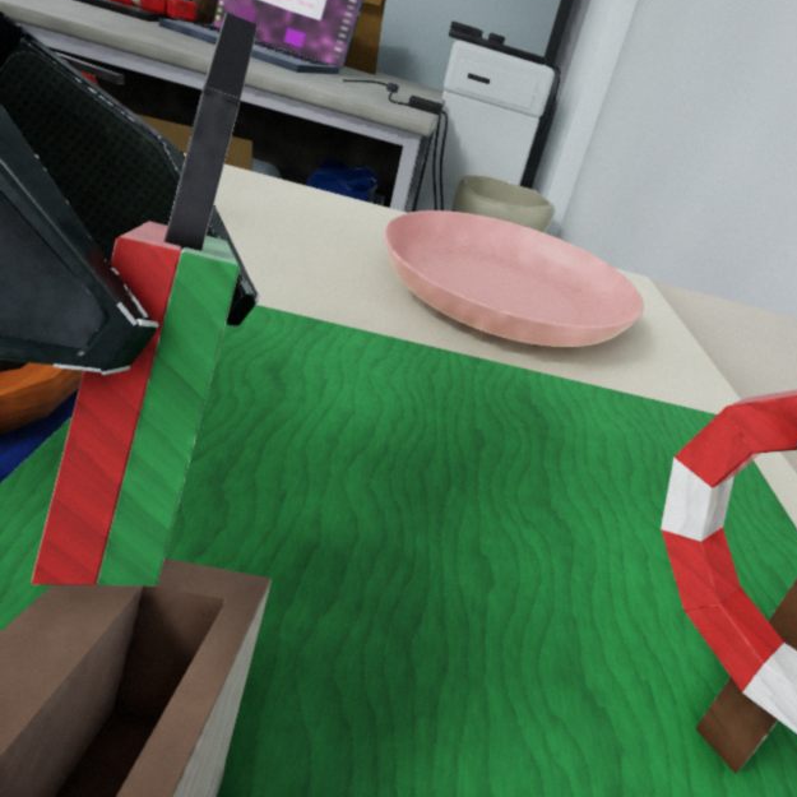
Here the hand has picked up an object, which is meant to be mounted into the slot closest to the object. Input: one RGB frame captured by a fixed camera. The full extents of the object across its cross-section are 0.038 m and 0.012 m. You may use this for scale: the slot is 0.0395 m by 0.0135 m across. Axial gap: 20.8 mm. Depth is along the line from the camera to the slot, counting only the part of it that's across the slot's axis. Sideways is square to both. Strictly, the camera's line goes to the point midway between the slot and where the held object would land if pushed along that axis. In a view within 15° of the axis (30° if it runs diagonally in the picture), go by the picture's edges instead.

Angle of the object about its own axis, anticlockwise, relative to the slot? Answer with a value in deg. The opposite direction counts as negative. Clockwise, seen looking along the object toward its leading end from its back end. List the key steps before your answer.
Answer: Across its leading end, its midline runs from [66, 503] to [166, 509]
Matched to the slot, that would run from [72, 496] to [162, 516]
So it's rolled about 19° anticlockwise
=> 19
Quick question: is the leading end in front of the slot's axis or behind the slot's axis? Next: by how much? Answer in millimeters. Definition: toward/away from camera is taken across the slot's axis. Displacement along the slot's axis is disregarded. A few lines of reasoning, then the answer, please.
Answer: Leading end at [117, 506], slot at [129, 673]
Gap along the axis ≈ 20.8 mm
Pushed straight in, it lands at [84, 647]
Its miss has a component of 28.3 px away from the viewer
Scale that way ≈ 5.15 px/mm
Offset = 28.3 / 5.15 = 5.5 mm
=> behind, 5.5 mm
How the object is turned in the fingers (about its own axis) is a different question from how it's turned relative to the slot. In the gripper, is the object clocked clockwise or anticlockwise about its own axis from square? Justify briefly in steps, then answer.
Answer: Across its leading end, its midline runs from [66, 503] to [166, 509]
Square in the fingers, that would run from [72, 496] to [162, 516]
So it's rolled about 19° anticlockwise
=> anticlockwise
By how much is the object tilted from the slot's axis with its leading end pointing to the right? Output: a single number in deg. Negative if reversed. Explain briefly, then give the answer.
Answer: Leading end at [117, 506]
50 mm back along its center line: [208, 151]
If it were straight, that would be at [202, 150]
The difference has a component of 5.4 px to the right
At about 8.48 px/mm, that's 5.4 / 8.48 = 0.6 mm
Its back end leans asin(0.6 / 50) = 1° that way, so its leading end points to the left
=> -1
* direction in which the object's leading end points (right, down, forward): [-0.27, 0.96, 0.05]
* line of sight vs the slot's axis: 53°
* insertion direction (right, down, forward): [-0.26, 0.96, 0.06]
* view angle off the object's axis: 64°
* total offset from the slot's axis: 8.3 mm
